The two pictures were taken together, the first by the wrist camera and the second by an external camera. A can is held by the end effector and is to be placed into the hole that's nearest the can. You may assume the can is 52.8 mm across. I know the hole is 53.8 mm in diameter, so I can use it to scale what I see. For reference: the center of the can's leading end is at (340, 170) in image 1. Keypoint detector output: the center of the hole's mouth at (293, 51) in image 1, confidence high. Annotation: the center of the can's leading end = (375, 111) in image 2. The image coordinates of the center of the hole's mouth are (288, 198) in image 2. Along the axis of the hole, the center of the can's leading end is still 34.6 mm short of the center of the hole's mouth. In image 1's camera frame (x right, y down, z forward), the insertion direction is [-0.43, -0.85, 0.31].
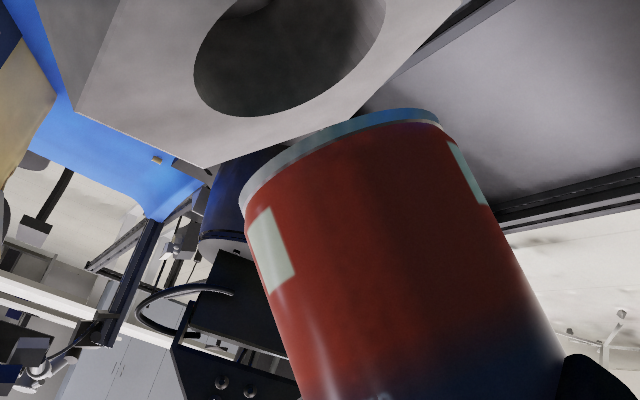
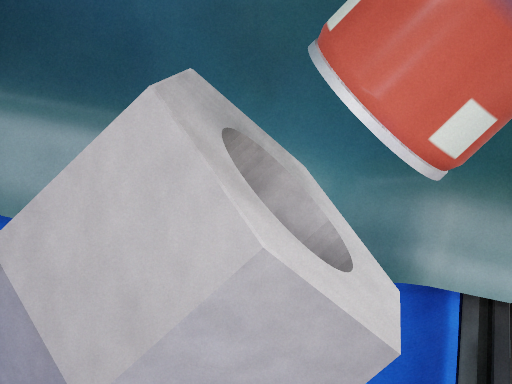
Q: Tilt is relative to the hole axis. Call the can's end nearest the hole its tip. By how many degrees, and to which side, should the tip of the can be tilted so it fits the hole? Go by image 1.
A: 5° to the left
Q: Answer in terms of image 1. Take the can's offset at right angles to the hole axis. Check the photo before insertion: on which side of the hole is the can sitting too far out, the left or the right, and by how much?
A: The left, 3.9 mm
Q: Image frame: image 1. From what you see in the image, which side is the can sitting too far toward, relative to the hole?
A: The left
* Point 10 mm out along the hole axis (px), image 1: (310, 81)
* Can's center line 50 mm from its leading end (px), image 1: (430, 378)
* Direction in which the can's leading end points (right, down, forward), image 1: [-0.36, -0.88, 0.30]
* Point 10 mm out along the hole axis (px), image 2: (314, 175)
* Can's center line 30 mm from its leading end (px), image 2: (456, 32)
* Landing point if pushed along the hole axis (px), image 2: (282, 195)
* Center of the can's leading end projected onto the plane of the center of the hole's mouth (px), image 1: (281, 59)
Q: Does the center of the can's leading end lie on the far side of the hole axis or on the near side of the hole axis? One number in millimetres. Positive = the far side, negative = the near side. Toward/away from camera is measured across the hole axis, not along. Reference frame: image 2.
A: -3.5
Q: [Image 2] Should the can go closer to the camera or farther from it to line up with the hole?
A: Farther
